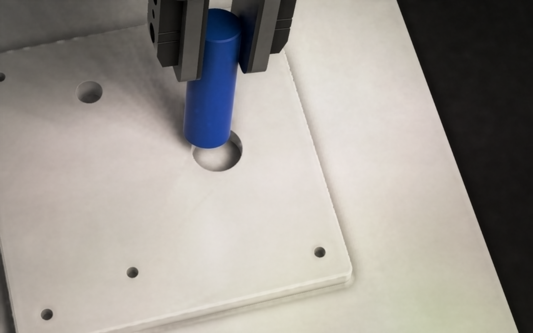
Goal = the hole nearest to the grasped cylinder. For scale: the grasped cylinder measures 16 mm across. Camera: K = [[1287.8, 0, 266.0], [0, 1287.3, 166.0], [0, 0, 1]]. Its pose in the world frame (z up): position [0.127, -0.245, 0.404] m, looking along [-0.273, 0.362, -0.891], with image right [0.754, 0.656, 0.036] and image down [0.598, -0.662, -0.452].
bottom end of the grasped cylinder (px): (206, 132)
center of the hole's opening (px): (216, 148)
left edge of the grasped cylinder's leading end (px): (183, 131)
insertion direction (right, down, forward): [-0.04, 0.45, 0.89]
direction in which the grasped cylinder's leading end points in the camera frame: [-0.10, 0.67, 0.73]
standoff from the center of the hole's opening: 2.5 mm
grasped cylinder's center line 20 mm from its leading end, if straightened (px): (206, 103)
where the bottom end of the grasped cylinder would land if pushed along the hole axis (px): (206, 135)

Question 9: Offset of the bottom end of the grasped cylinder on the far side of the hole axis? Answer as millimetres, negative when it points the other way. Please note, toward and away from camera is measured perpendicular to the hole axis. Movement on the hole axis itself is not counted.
+5.0

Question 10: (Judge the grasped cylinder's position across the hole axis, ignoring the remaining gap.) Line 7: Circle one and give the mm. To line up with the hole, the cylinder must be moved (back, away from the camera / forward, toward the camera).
Forward, toward the camera, 5.0 mm

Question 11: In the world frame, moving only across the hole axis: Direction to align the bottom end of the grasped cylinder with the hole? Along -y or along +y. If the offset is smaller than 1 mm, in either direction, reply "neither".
-y

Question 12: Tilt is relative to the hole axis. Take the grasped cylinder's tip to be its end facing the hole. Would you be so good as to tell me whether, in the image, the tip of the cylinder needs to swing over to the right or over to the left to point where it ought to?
It needs to swing 4° over to the right.

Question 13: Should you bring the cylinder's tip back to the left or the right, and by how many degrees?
The right, 4°

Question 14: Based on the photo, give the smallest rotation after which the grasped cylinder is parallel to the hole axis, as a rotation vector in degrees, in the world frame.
[14, 7, 0]

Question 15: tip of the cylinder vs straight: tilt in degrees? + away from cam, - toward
-15°

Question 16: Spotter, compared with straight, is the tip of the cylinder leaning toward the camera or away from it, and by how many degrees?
Toward the camera, 15°

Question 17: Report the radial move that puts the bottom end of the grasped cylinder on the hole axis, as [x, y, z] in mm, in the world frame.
[5.9, -1.3, 0.0]

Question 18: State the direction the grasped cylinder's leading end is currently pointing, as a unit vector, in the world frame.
[0.13, -0.24, -0.96]
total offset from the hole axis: 6.1 mm
